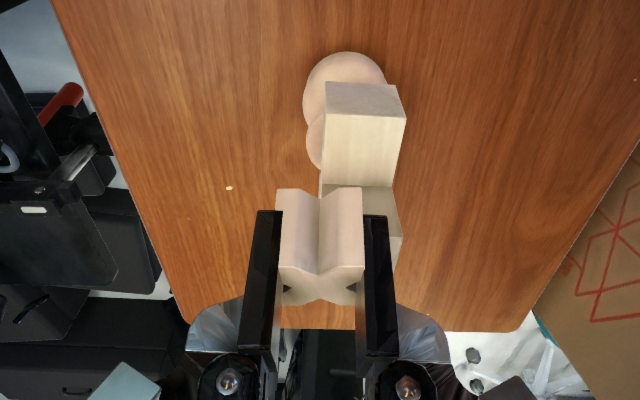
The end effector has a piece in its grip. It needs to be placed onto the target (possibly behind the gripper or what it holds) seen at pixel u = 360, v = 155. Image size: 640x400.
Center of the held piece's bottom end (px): (321, 212)
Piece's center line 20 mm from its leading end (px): (319, 271)
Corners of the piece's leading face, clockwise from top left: (276, 187), (361, 186), (359, 233), (286, 233)
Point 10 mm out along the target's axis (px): (362, 171)
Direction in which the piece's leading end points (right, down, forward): [0.03, -0.79, 0.61]
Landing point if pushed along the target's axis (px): (323, 145)
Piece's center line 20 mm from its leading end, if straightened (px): (319, 263)

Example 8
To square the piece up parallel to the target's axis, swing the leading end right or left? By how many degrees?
Left, 1°

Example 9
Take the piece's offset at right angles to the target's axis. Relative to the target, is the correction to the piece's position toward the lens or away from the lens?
Away from the lens

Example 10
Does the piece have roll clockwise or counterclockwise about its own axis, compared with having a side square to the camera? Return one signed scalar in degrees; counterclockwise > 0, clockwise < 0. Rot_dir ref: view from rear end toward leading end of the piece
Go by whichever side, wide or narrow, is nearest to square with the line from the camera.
+4

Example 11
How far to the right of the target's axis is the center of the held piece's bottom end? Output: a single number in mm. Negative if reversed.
-14

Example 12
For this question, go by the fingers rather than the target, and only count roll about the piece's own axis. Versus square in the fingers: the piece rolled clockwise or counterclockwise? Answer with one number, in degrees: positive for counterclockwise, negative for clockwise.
+5

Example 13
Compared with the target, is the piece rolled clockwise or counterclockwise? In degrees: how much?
Counterclockwise, 6°

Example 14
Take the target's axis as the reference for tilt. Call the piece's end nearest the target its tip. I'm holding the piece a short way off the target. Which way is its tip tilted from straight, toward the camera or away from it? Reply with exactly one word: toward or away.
toward

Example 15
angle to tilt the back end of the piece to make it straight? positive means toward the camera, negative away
+11°
